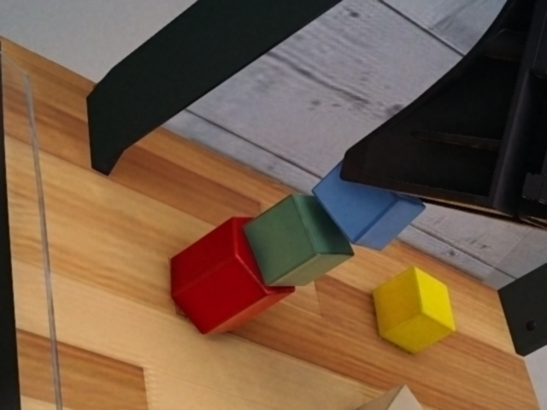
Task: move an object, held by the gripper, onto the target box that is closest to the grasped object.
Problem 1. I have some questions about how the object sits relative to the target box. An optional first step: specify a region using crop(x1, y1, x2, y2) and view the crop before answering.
crop(260, 120, 420, 280)
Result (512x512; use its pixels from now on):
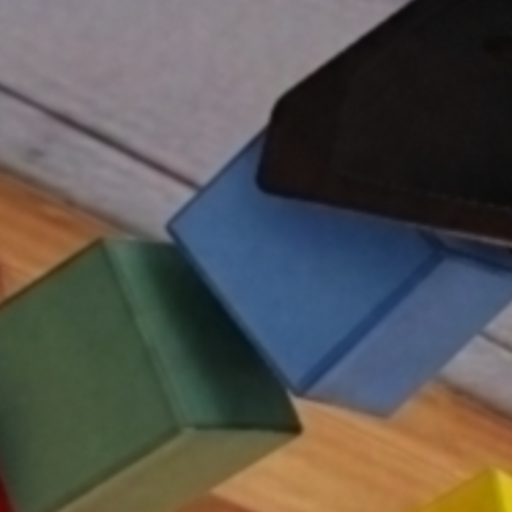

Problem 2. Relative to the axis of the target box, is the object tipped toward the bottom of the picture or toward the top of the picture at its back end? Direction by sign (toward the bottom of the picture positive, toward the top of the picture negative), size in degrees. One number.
-11.0

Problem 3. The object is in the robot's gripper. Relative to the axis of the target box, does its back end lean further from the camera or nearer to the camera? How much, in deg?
Further, 12.4 deg

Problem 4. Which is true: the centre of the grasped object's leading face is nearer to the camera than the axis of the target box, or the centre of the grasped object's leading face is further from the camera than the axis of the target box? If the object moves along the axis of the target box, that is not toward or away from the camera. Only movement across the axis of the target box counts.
Further

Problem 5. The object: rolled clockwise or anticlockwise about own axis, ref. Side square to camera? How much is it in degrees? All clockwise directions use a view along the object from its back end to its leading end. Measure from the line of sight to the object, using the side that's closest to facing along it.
Clockwise, 23.3 deg

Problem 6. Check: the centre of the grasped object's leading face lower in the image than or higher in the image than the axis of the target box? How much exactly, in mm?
Lower, 4 mm

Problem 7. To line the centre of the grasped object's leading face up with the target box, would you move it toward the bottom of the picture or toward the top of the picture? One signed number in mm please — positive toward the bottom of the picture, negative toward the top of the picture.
-4

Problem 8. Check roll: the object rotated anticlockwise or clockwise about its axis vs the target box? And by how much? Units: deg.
Clockwise, 0.2 deg
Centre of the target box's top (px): [207, 333]
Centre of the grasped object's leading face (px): [274, 325]
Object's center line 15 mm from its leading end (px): [355, 248]
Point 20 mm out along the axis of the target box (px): [322, 260]
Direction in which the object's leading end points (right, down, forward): [-0.68, 0.67, 0.29]
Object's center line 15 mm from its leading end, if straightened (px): [362, 270]
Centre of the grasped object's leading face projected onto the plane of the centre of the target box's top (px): [232, 352]
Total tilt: 16.5 deg
